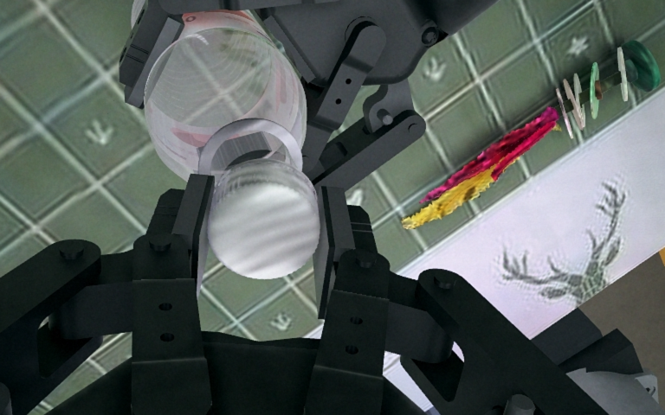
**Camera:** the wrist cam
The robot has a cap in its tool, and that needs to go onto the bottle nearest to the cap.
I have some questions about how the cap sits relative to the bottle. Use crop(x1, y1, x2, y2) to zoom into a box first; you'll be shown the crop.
crop(170, 90, 380, 300)
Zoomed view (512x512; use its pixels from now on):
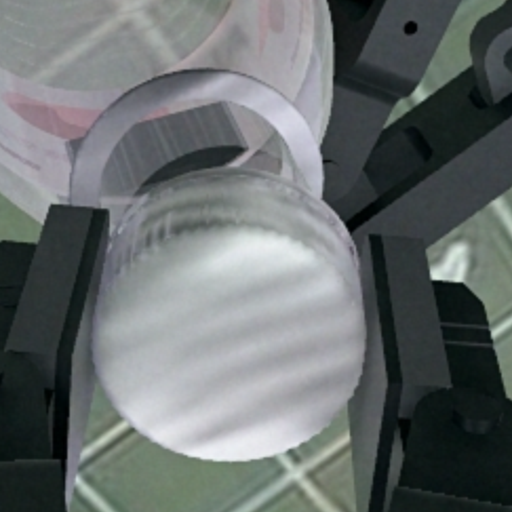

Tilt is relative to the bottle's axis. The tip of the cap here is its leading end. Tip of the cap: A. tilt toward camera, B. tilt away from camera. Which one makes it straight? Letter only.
A

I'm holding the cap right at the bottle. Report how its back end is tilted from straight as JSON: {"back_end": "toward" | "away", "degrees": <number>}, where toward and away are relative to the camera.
{"back_end": "toward", "degrees": 4}

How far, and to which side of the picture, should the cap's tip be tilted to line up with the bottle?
12° to the left

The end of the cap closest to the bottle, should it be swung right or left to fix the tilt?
It should be swung left.

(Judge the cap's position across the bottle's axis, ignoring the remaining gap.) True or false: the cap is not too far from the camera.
False
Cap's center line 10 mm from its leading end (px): (230, 325)
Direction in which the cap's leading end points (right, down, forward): [-0.07, -0.48, 0.87]
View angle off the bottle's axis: 27°
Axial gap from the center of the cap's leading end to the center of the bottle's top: 19.8 mm
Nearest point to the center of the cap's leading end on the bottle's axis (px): (229, 262)
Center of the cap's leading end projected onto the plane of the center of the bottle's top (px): (202, 212)
